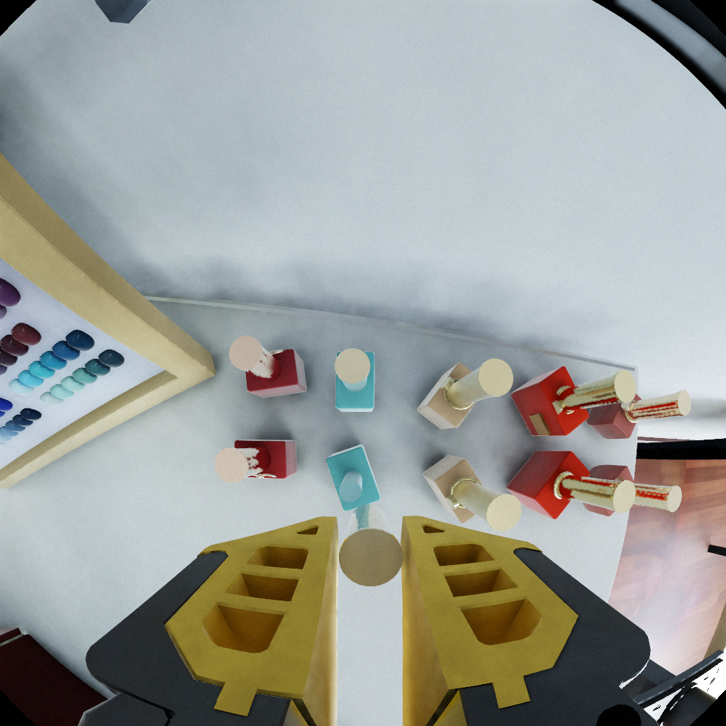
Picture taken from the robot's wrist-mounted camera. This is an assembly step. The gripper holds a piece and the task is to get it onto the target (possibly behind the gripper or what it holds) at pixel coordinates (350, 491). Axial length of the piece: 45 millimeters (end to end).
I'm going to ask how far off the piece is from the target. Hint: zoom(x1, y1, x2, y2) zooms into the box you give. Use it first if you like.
zoom(310, 460, 430, 580)
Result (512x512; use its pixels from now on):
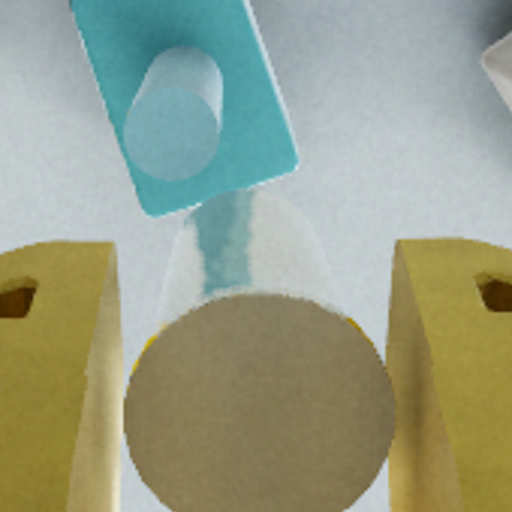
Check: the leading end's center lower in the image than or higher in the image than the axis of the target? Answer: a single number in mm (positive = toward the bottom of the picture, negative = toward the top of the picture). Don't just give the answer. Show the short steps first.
Leading end at [246, 260], target at [171, 134]
Gap along the axis ≈ 18.8 mm
Pushed straight on, it lands at [243, 212]
Its miss has a component of 77.6 px toward the bottom of the picture
Scale that way ≈ 9.96 px/mm
Offset = 77.6 / 9.96 = 7.8 mm
So: 7.8
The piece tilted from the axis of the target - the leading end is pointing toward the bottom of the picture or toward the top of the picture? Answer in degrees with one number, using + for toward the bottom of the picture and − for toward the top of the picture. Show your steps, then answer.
Leading end at [246, 260]
30 mm back along its center line: [253, 351]
If it were straight, that would be at [251, 374]
The difference has a component of 23.2 px toward the top of the picture
At about 14.3 px/mm, that's 23.2 / 14.3 = 1.6 mm
Its tail end leans asin(1.6 / 30) = 3° that way, so its leading end points toward the bottom of the picture
So: 3
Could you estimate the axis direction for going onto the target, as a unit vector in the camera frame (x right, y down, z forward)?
[0.00, 0.21, 0.98]
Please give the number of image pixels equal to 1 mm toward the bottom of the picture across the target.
10.1
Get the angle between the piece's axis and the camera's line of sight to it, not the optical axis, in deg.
12
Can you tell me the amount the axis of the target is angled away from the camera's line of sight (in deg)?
10
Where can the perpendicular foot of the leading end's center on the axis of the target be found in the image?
[163, 171]
